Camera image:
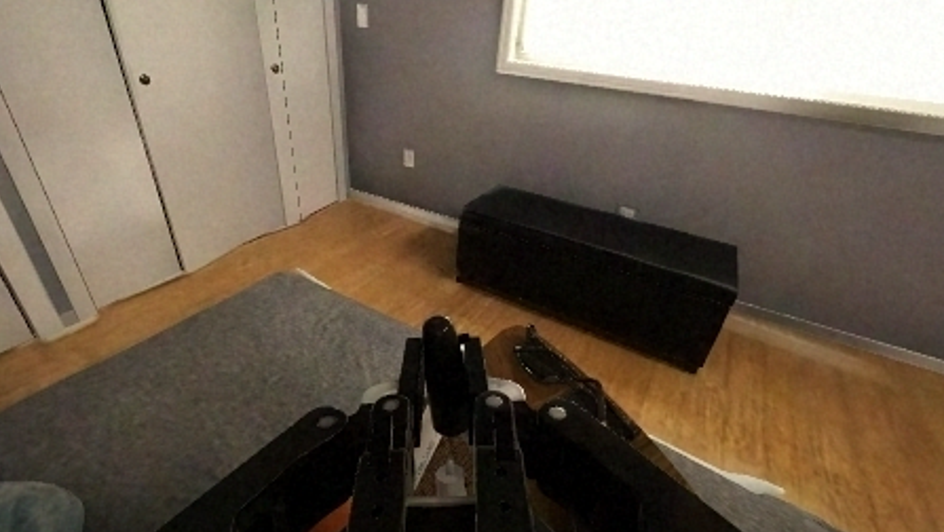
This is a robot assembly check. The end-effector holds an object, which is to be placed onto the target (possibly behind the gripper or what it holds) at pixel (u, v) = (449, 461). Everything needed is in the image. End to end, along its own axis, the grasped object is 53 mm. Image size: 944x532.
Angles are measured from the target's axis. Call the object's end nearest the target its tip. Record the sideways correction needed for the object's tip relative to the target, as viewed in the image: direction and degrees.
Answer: Left, 8°
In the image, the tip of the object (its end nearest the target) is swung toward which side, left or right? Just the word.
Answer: right
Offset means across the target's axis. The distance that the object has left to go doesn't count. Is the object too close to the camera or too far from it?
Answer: Too close
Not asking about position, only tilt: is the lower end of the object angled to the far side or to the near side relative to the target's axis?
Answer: near side
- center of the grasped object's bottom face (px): (452,419)
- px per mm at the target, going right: 2.0
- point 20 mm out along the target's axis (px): (449,435)
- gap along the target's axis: 40.1 mm
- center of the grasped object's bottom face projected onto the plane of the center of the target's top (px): (451,476)
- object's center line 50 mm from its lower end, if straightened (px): (454,330)
